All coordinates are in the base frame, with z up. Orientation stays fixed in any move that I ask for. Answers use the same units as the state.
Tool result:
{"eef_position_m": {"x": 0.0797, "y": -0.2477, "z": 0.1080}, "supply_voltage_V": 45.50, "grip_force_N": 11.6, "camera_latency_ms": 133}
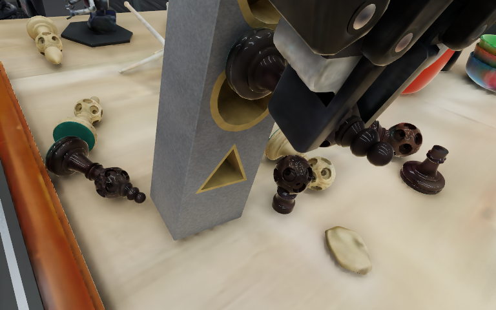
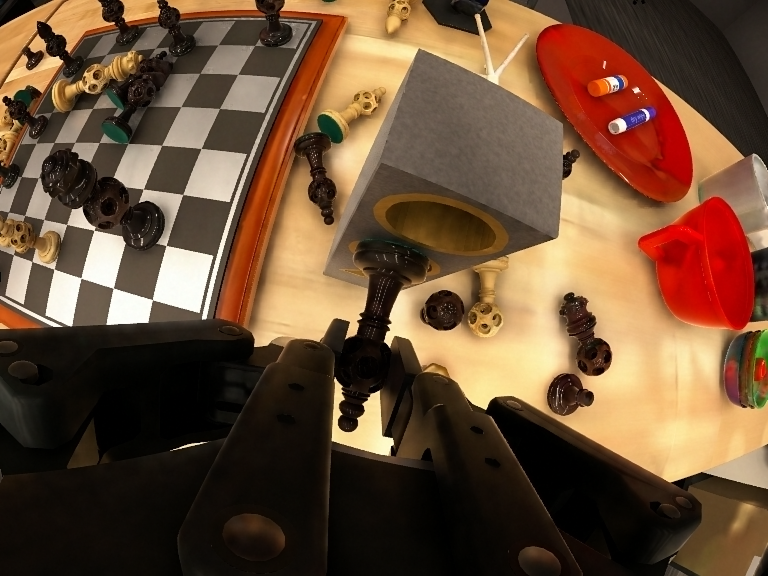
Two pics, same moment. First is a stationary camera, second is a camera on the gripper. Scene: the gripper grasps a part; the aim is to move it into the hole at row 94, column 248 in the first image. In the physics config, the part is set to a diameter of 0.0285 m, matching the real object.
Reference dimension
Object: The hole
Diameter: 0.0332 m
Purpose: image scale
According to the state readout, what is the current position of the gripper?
{"x": 0.0797, "y": -0.2477, "z": 0.1080}
